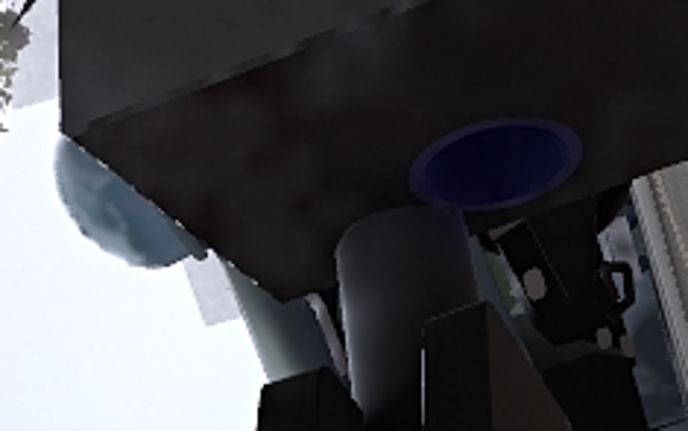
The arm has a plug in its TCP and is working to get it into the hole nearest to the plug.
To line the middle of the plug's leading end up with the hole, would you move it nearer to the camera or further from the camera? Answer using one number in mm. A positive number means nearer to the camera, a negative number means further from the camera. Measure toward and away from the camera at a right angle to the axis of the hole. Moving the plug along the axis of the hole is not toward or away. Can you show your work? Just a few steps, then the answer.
Leading end at (401, 226), hole at (496, 166)
Gap along the axis ≈ 3.3 mm
Pushed straight in, it lands at (396, 200)
Its miss has a component of 13.7 px further from the camera
Scale that way ≈ 4.49 px/mm
Offset = 13.7 / 4.49 = 3.1 mm
So: 3.1

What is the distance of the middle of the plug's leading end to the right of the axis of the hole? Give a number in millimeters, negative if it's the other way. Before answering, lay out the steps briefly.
Leading end at (401, 226), hole at (496, 166)
Gap along the axis ≈ 3.3 mm
Pushed straight in, it lands at (396, 200)
Its miss has a component of 104.1 px to the left
Scale that way ≈ 9.05 px/mm
Offset = 104.1 / 9.05 = 11.5 mm
So: -11.5

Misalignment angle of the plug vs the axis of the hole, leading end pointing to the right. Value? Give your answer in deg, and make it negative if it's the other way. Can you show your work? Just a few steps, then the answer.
Leading end at (401, 226)
10 mm back along its center line: (414, 310)
If it were straight, that would be at (415, 309)
The difference has a component of 1.2 px to the left
At about 9.47 px/mm, that's 1.2 / 9.47 = 0.1 mm
Its tail end leans asin(0.1 / 10) = 1° that way, so its leading end points to the right
So: 1

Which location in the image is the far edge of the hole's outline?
(501, 201)

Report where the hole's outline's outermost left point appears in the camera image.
(423, 181)

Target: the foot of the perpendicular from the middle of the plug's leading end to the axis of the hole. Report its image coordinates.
(501, 192)
